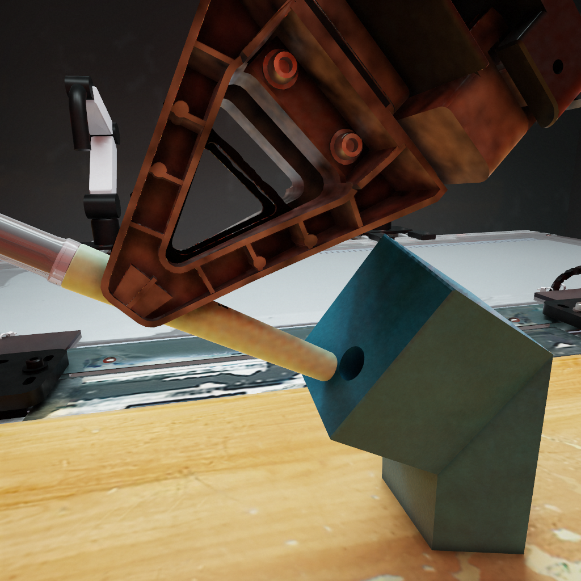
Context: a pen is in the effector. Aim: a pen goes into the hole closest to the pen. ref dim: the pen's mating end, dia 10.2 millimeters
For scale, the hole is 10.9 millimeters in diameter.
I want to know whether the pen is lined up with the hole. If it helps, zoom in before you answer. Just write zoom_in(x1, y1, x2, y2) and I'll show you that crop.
zoom_in(200, 280, 390, 470)
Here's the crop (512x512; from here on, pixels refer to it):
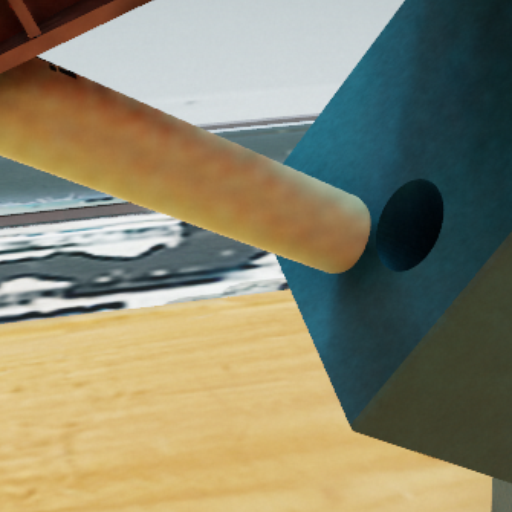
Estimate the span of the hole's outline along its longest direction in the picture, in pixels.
97
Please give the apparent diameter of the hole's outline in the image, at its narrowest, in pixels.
61
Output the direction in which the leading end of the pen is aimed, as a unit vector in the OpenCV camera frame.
[0.84, 0.39, 0.39]
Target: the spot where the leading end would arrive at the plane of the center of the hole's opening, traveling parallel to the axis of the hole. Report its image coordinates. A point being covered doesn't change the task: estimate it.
(363, 243)
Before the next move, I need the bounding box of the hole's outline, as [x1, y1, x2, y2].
[375, 178, 443, 271]
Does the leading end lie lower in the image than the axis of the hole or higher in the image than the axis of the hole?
lower
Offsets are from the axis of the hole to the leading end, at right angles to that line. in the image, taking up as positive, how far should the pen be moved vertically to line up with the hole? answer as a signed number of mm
+4.1 mm
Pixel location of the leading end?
(349, 237)
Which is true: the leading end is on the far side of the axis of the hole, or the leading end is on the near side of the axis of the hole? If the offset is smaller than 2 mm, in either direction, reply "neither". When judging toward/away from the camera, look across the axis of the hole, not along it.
far side
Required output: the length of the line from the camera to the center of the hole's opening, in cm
13.3 cm
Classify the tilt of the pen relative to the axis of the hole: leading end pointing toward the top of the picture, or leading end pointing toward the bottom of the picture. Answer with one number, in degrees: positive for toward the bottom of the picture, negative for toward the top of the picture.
-1
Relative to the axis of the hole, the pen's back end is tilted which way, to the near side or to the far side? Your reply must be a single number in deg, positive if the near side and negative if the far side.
-5
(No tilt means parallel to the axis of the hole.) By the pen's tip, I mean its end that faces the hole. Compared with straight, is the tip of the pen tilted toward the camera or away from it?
The tip is tilted 5° toward the camera.
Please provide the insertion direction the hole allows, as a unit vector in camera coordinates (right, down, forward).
[0.79, 0.41, 0.46]
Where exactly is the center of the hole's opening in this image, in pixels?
(408, 224)
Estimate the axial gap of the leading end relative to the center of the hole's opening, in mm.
2.1
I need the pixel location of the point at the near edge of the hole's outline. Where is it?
(438, 236)
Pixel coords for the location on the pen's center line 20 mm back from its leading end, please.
(204, 179)
